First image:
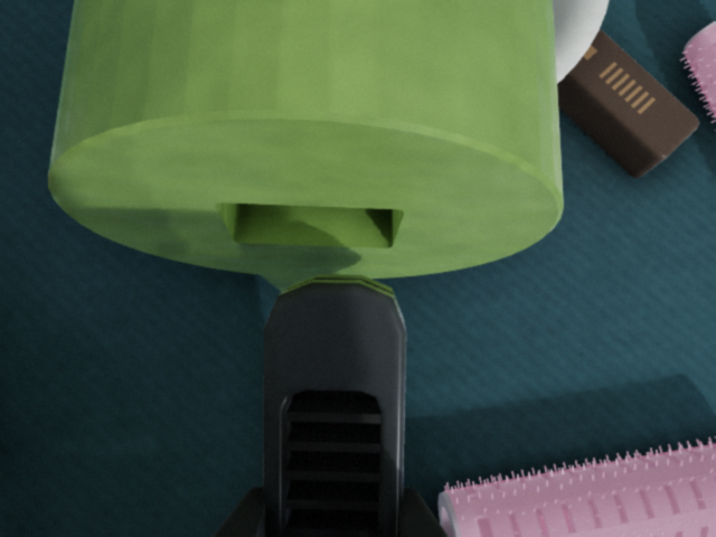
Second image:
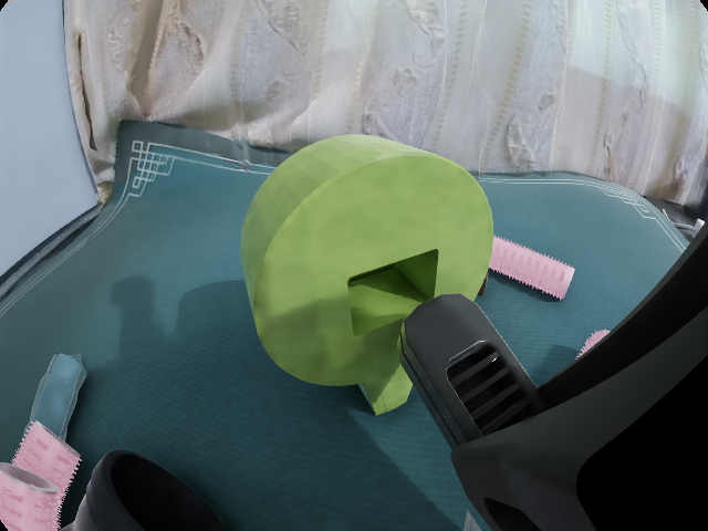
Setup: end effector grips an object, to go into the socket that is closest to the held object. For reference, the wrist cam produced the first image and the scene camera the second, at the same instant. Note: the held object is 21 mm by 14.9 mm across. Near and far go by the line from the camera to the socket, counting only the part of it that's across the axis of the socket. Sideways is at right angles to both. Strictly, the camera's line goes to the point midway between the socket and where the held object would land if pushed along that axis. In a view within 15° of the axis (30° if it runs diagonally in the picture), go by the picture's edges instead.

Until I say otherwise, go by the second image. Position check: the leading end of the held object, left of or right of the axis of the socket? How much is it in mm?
right, 1.8 mm

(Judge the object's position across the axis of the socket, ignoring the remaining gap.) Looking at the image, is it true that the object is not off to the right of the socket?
No

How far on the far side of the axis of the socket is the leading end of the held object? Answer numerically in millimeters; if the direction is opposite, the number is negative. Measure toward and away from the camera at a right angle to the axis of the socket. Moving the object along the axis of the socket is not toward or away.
5.2

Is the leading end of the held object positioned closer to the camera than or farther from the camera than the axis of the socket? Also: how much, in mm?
farther, 5.2 mm

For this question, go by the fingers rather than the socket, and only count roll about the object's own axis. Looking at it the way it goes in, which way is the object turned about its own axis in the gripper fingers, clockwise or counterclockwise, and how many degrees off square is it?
3° counterclockwise

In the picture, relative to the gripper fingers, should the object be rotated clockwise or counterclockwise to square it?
It should be rotated clockwise.

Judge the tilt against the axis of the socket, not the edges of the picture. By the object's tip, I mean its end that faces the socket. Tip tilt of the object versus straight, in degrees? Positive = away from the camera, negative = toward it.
-16°

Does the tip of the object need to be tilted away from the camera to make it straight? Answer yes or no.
yes

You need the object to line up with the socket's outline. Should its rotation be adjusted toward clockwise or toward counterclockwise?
It should be adjusted toward clockwise.

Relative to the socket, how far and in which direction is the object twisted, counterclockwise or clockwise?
It's twisted 4° counterclockwise.
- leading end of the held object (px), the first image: (338,278)
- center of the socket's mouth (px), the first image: (311,227)
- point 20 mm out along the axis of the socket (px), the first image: (306,359)
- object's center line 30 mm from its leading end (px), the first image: (336,465)
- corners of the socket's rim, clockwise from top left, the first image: (213,202), (405,209), (391,248), (235,242)
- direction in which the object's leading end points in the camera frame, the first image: [0.02, -1.00, -0.08]
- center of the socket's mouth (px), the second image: (396,293)
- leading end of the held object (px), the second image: (423,313)
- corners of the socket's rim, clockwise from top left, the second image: (346,278), (439,247), (433,305), (353,337)
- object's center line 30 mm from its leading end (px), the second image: (487,410)
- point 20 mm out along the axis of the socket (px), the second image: (441,343)
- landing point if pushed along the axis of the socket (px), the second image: (409,298)
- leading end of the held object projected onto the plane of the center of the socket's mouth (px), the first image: (339,235)

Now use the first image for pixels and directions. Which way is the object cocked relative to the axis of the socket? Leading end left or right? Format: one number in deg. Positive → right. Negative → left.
-2

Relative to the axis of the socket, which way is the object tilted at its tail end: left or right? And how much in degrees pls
right, 2°
